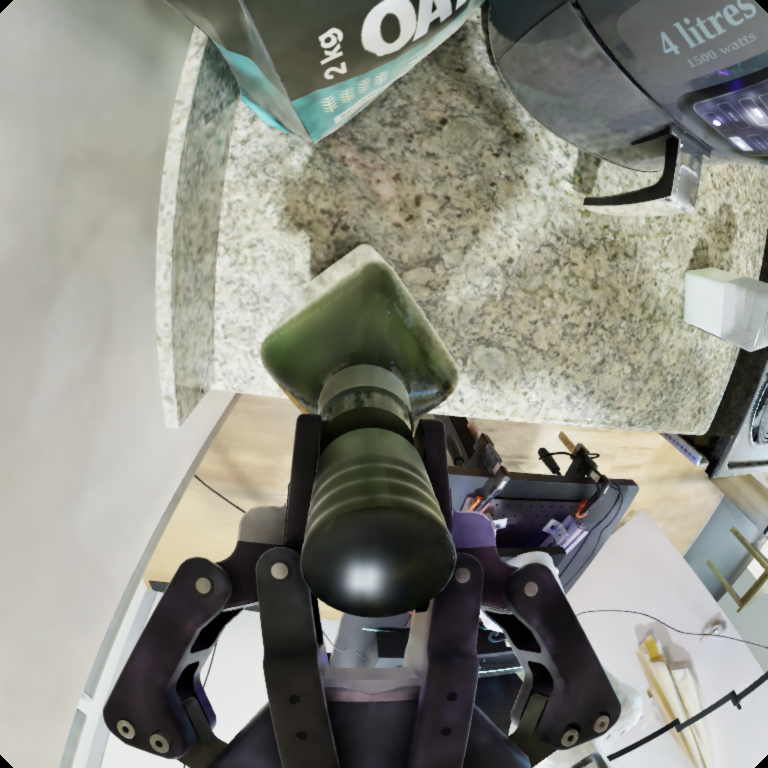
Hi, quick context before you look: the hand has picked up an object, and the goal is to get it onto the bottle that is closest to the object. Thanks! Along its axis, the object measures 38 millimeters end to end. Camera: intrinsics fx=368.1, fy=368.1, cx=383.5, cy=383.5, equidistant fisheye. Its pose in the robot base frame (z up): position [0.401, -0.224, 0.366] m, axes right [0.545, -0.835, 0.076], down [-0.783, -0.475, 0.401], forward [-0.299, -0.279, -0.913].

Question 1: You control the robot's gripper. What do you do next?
Tilt the object's tail end 9° away from the camera, pivoting on its leading end. Move the object 6 mm towards the camera. Then guide it straight on.

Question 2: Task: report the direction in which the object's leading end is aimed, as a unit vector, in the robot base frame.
[-0.13, -0.08, -0.99]

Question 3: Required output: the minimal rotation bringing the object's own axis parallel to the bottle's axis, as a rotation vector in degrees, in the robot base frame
[5, -7, 0]

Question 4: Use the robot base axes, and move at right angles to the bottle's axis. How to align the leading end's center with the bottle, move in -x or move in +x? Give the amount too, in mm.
+x, 5 mm
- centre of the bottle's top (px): [366, 449]
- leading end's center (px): [370, 478]
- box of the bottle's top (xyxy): [318, 406, 414, 485]
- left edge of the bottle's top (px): [318, 451]
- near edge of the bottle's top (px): [363, 406]
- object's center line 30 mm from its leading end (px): [376, 547]
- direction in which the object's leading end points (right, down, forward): [-0.08, -0.26, 0.96]
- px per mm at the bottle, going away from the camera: 2.9
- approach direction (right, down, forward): [-0.08, -0.40, 0.91]
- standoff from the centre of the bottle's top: 6 mm
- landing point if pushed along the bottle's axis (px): [369, 465]
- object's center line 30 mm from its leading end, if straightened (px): [376, 561]
